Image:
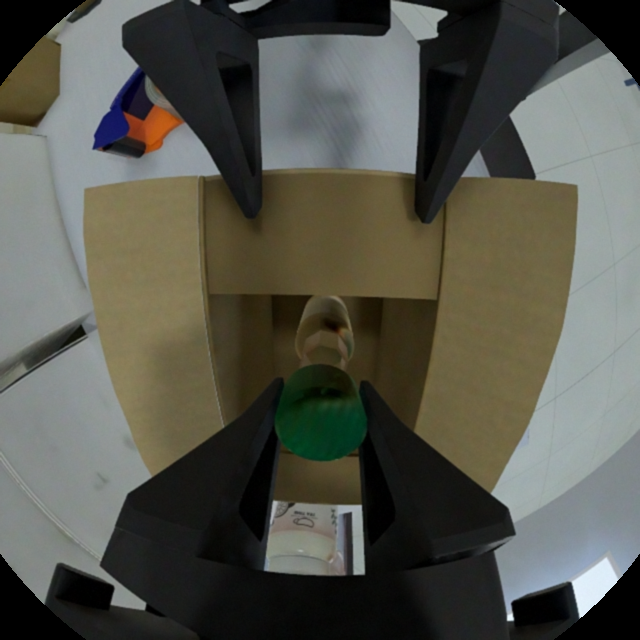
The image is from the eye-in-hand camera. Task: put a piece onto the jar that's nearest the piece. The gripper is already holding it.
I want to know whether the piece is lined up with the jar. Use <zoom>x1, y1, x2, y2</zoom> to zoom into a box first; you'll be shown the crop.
<zoom>220, 270, 430, 480</zoom>
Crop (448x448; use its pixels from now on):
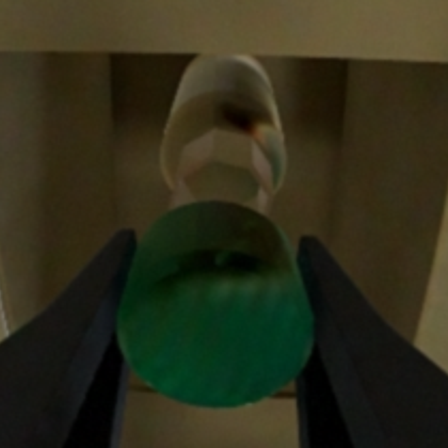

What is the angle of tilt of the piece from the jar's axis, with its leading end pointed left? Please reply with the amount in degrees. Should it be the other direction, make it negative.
1.2

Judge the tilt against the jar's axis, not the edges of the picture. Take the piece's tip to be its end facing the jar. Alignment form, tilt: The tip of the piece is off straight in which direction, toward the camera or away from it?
The tip is off straight by 7.6° away from the camera.

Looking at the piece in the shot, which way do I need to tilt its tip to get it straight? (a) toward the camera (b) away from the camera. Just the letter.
a

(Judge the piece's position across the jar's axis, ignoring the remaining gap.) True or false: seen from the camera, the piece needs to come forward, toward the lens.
False

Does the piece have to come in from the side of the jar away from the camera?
No
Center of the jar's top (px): (220, 204)
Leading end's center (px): (215, 276)
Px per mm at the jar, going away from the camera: 3.5
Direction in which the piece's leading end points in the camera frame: [0.02, -0.19, 0.98]
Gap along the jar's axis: 36.8 mm
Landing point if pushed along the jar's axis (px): (222, 190)
